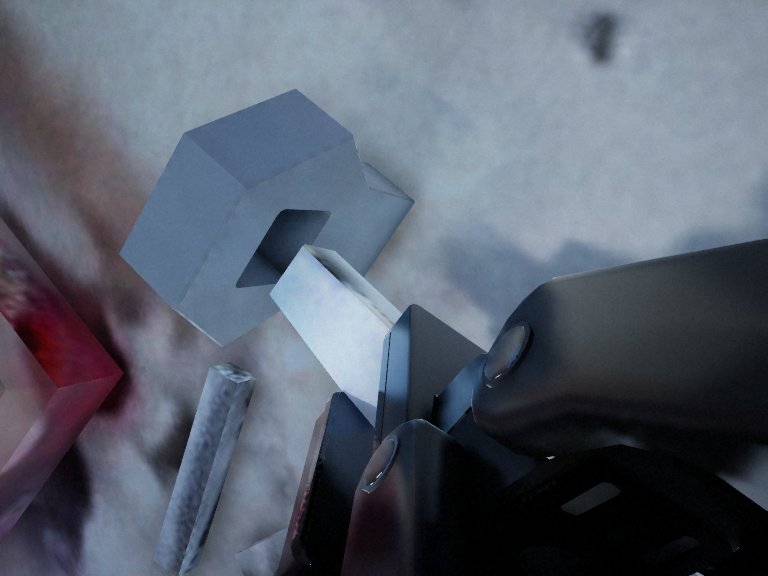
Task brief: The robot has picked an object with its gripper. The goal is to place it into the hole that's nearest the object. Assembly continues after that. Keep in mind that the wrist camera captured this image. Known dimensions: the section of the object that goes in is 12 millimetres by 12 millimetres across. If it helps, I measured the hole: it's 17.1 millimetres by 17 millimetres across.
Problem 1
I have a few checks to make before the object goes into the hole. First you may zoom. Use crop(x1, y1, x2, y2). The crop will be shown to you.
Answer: crop(190, 110, 490, 410)
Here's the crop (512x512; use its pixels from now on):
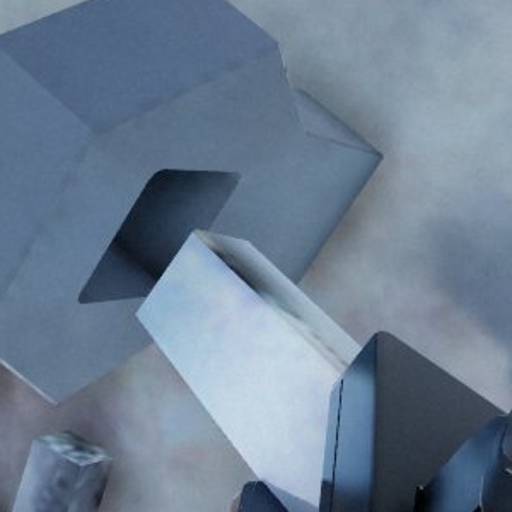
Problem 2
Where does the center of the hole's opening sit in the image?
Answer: [162, 236]
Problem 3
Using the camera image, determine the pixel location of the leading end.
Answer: [190, 274]
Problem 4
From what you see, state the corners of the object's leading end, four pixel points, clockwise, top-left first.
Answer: [190, 226], [252, 241], [191, 316], [124, 308]
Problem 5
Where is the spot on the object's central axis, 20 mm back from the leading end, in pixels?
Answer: [316, 413]
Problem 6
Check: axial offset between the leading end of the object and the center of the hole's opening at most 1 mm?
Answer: No
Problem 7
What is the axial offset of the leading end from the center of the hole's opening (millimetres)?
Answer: 6.7 mm
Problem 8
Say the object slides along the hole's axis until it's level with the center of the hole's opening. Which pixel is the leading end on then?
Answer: [146, 233]
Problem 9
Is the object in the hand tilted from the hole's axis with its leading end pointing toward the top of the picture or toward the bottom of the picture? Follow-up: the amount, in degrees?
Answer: Up, 5°
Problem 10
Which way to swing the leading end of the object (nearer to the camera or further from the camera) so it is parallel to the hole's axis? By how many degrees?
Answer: Nearer, 3°
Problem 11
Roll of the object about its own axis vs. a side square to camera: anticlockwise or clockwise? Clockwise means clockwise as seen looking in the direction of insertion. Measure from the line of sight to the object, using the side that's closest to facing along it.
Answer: Anticlockwise
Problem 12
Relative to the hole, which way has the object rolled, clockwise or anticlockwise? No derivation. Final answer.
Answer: Clockwise
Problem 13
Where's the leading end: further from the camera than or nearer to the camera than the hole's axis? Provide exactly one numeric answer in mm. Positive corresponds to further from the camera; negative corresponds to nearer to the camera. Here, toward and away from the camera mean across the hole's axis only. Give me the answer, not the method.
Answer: -3.2
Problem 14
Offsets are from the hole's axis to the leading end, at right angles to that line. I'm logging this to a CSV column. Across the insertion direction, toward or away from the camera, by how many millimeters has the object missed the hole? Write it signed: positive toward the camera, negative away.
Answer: 3.2
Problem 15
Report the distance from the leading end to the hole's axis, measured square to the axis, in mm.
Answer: 3.3 mm
